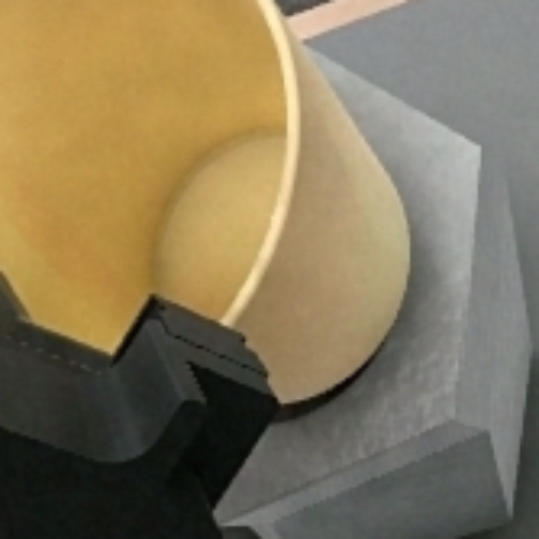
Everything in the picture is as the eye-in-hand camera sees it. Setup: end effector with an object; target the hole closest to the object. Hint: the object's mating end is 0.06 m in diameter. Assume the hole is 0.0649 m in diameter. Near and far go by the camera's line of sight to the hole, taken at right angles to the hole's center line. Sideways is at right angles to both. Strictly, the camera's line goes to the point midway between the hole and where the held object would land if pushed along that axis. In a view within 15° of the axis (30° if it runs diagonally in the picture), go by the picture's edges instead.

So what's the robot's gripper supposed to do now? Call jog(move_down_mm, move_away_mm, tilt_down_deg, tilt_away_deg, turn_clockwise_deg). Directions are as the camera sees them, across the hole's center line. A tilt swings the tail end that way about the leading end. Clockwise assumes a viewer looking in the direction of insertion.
jog(3.0, 5.1, -1, -1, 0)
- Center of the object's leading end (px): (274, 258)
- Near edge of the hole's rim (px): (389, 331)
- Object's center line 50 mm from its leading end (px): (144, 202)
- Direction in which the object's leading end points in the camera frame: [0.47, 0.28, 0.84]
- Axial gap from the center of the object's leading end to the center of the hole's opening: 2 mm
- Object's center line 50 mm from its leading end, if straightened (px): (153, 197)
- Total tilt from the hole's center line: 2 degrees
